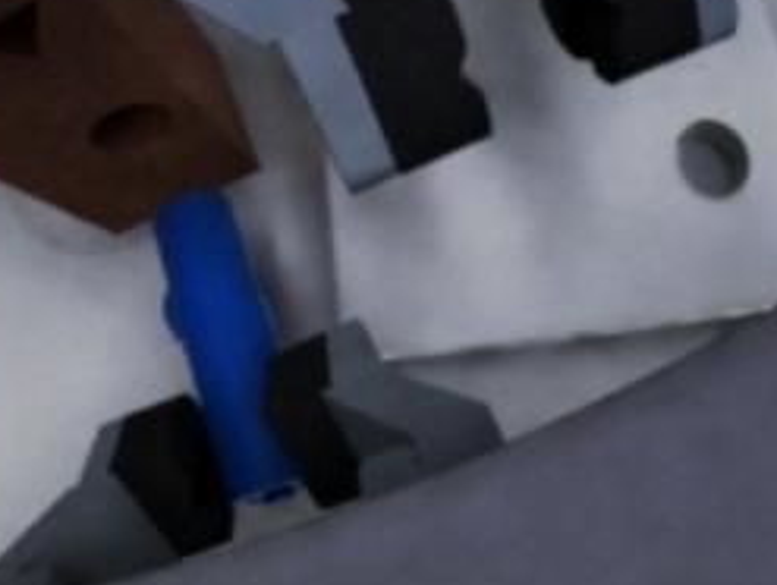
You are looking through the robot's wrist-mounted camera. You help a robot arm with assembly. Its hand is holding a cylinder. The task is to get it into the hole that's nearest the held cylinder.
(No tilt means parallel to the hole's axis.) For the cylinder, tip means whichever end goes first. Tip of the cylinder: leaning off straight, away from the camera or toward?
Away
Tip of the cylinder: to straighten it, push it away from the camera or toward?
Toward
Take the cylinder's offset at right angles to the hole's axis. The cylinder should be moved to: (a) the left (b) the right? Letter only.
a
